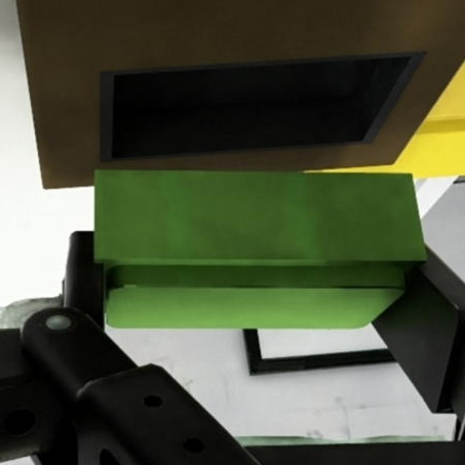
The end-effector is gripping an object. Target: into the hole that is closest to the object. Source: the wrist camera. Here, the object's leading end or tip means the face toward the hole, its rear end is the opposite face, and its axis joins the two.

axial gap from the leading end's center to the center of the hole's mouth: 25.3 mm
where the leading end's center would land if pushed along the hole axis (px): (222, 112)

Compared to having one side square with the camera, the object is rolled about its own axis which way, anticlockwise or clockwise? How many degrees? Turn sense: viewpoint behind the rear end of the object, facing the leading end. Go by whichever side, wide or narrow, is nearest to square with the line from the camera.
clockwise, 13°
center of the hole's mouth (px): (250, 111)
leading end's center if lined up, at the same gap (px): (268, 206)
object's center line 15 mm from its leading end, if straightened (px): (250, 269)
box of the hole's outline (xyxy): [111, 56, 411, 158]
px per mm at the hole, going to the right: 4.4
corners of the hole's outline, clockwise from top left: (113, 75), (411, 56), (362, 141), (111, 158)

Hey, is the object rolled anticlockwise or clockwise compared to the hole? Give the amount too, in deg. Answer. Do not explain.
clockwise, 1°

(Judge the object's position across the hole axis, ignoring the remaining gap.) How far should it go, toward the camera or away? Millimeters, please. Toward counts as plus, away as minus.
-2.1 mm

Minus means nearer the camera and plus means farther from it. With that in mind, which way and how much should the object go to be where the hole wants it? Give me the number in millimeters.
+2.1 mm
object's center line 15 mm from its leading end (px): (244, 270)
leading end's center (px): (239, 207)

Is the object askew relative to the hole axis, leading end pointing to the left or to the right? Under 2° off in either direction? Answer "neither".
right
